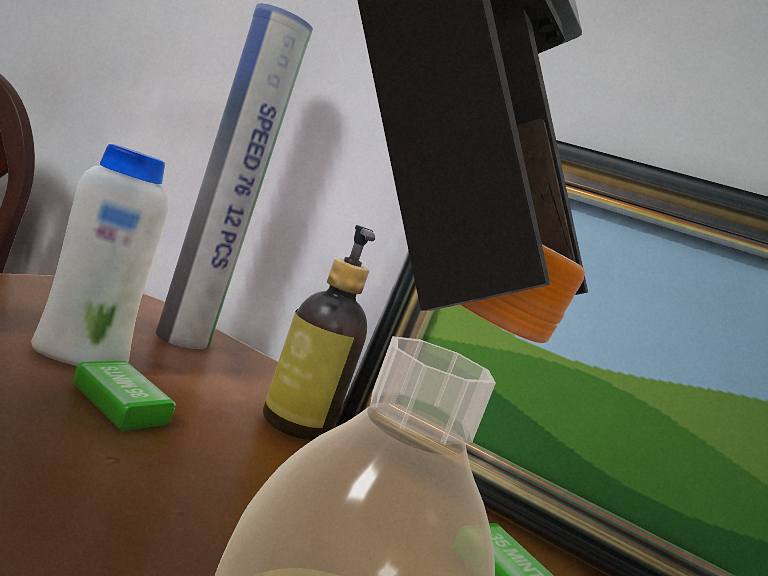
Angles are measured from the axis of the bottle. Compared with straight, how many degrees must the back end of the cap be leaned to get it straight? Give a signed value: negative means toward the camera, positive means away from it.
+3°

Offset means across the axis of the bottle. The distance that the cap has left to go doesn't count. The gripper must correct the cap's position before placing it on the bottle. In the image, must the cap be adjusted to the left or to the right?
To the left

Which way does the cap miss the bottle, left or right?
right

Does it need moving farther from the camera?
No.

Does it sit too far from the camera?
Yes.

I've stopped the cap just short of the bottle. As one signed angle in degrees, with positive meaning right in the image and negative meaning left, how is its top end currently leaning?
9°
